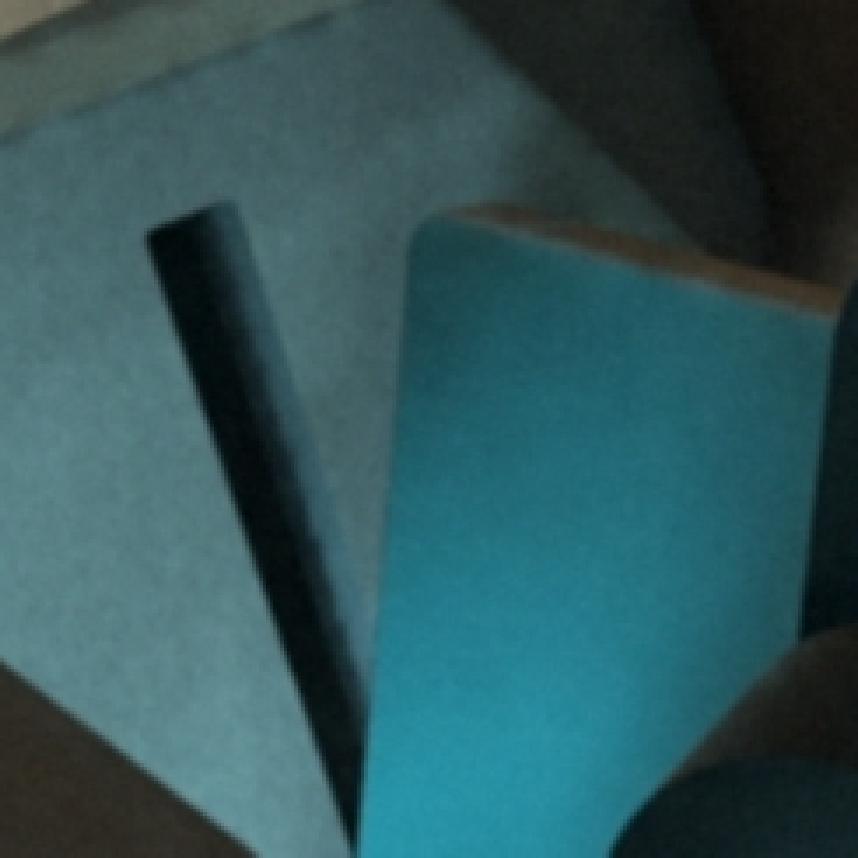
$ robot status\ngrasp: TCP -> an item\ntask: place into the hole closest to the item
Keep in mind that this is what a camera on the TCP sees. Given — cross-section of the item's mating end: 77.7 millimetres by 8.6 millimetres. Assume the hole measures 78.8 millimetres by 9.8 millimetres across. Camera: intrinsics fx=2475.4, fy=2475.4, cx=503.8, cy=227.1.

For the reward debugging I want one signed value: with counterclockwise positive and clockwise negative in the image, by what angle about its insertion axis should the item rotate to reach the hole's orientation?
21°
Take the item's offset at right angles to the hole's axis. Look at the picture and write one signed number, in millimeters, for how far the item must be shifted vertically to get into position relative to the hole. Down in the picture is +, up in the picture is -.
+3.8 mm
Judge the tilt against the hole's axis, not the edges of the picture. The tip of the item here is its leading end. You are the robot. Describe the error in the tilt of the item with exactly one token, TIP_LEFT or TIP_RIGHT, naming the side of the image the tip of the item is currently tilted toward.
TIP_LEFT
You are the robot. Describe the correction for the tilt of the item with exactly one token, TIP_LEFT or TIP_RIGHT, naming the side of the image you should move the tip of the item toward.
TIP_RIGHT
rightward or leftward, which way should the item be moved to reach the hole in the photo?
rightward
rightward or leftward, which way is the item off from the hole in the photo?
leftward
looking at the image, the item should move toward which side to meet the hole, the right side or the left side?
the right side
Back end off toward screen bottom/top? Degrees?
Toward screen bottom, 4°
